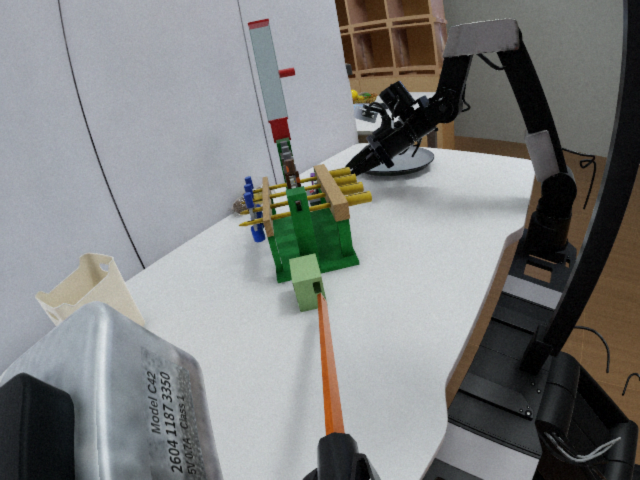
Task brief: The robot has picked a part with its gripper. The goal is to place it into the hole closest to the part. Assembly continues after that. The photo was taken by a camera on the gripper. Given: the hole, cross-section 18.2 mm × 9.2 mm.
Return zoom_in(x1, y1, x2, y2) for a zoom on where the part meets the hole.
zoom_in(300, 250, 400, 350)
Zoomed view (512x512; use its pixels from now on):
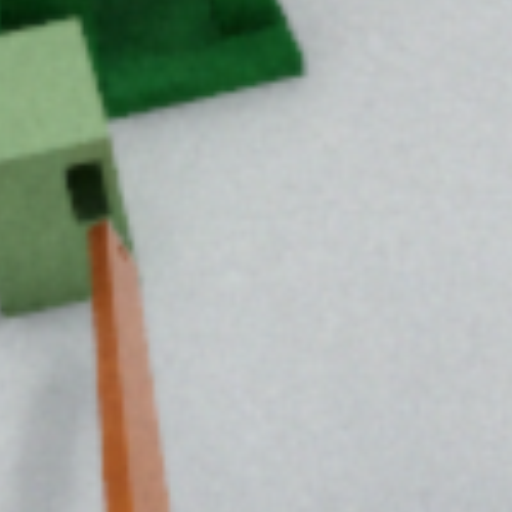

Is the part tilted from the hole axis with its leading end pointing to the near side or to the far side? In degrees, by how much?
21° to the far side

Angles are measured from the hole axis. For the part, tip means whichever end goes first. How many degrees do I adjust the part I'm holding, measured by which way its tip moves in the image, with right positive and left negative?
-3°

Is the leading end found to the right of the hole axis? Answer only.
yes

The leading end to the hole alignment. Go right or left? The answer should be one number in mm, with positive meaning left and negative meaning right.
3.3

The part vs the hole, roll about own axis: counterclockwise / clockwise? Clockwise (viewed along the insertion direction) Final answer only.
counterclockwise

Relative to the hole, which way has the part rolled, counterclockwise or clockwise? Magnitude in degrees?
21° counterclockwise

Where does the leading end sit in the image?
(110, 230)

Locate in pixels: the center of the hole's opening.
(87, 192)

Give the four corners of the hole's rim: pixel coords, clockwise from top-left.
(62, 167), (99, 159), (111, 215), (75, 224)

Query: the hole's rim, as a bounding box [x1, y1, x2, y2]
[62, 159, 111, 224]

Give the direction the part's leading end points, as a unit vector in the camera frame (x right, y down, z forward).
[-0.03, -0.16, 0.99]

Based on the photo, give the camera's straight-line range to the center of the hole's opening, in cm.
42.1 cm

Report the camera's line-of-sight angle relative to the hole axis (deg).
38

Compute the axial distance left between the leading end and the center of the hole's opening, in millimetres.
13.8

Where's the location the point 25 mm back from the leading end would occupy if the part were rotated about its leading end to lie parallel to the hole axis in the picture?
(127, 296)

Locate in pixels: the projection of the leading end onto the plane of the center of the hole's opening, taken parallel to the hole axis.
(102, 195)
